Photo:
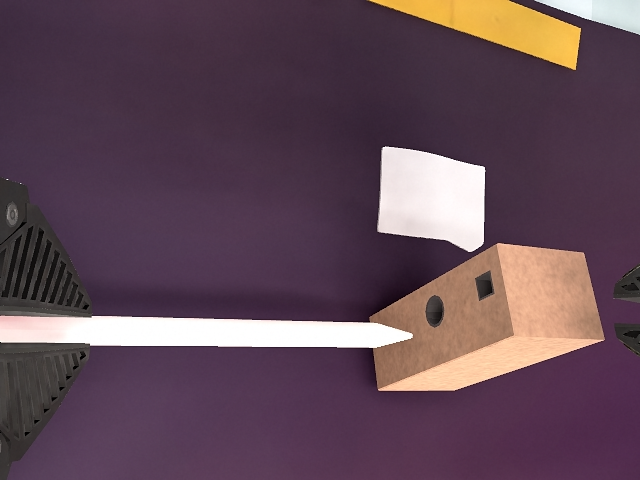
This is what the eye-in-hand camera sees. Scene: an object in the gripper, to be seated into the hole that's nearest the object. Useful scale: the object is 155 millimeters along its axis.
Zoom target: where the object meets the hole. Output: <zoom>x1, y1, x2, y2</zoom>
<zoom>320, 280, 460, 420</zoom>
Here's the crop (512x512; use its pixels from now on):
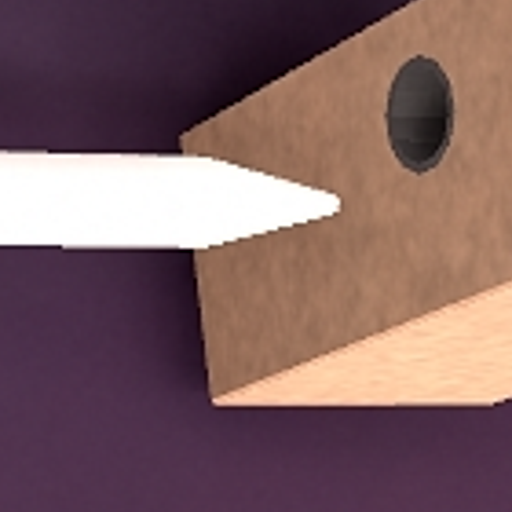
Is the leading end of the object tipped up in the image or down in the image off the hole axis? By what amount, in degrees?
Up, 1°
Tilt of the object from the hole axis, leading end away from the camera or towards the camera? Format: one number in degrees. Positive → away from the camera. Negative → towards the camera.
-1
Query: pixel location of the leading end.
(337, 203)
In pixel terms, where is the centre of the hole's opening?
(419, 114)
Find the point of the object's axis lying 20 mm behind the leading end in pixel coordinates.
(160, 201)
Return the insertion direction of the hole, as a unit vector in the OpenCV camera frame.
[0.90, 0.09, 0.43]
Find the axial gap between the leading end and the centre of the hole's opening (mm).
10 mm
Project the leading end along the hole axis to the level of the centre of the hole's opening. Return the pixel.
(420, 206)
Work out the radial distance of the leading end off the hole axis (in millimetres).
9 mm
